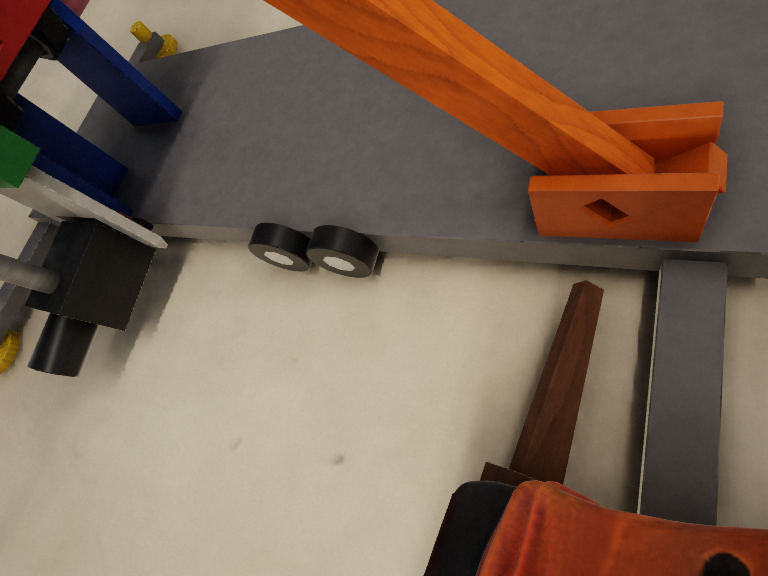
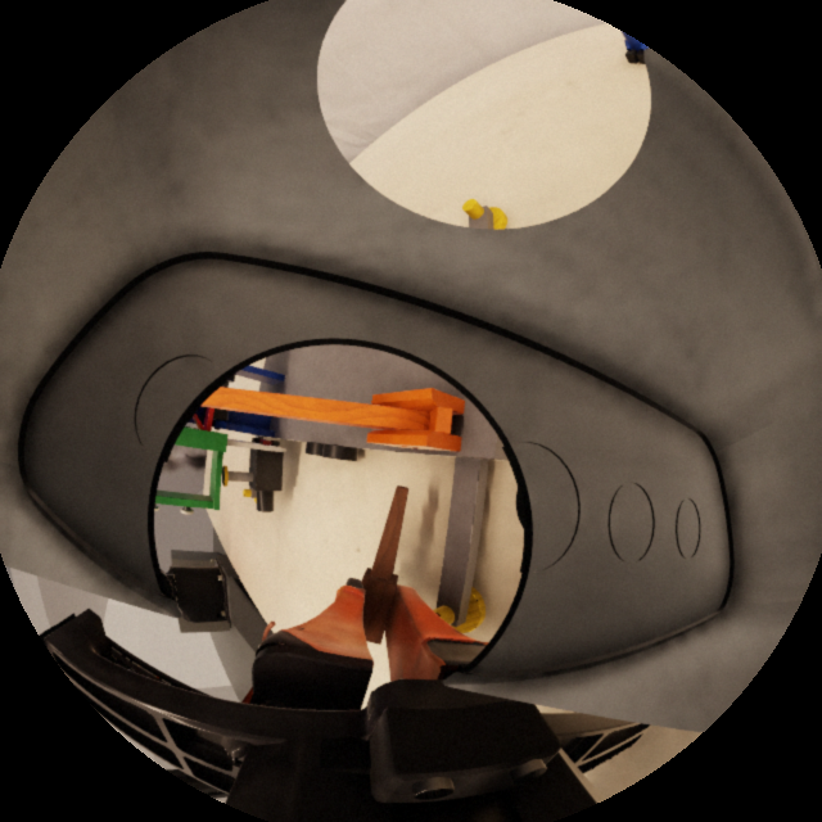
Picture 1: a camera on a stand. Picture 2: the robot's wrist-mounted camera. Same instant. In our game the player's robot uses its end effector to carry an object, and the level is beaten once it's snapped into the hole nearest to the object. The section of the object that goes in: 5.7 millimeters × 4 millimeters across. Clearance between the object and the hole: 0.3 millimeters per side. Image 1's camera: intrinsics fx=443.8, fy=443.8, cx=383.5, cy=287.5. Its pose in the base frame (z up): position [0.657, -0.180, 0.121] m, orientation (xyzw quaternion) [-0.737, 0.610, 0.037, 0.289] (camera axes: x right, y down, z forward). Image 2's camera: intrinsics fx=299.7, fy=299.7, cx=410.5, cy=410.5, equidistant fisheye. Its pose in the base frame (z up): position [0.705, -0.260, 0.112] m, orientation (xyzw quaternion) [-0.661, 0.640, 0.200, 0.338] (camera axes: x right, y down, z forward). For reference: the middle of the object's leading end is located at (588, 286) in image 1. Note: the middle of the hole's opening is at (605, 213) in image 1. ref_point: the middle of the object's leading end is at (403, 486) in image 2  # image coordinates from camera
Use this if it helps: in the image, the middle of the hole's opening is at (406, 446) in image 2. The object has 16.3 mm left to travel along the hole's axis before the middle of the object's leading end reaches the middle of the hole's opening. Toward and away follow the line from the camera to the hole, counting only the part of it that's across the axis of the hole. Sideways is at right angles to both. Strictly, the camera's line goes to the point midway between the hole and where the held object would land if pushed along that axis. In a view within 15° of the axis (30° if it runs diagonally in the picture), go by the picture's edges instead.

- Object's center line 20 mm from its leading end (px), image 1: (563, 376)
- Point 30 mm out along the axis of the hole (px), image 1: (589, 349)
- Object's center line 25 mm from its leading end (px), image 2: (389, 544)
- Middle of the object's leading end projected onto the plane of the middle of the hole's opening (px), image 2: (406, 446)
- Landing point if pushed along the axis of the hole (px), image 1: (597, 216)

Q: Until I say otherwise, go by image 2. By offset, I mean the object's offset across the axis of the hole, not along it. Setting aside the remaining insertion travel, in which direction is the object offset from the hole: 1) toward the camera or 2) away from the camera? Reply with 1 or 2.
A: 2

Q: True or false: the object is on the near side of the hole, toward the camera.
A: False

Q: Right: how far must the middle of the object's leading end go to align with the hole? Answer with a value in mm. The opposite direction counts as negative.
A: 0.0

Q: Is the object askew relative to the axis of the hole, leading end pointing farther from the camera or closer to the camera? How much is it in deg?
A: 1° closer

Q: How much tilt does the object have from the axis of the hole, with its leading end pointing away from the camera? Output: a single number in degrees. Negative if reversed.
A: -1

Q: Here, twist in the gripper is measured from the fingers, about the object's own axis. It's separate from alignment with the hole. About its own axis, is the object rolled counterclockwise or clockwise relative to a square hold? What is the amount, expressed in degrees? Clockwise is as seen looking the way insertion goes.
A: 11° counterclockwise

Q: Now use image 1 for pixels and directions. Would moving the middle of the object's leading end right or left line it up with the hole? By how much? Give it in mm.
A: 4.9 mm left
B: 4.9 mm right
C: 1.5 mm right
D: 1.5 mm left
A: C

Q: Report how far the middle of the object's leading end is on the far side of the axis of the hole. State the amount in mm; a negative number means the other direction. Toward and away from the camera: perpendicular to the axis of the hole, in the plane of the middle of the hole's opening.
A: +1.6

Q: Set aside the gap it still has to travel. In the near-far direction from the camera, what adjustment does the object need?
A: Move it nearer the camera.
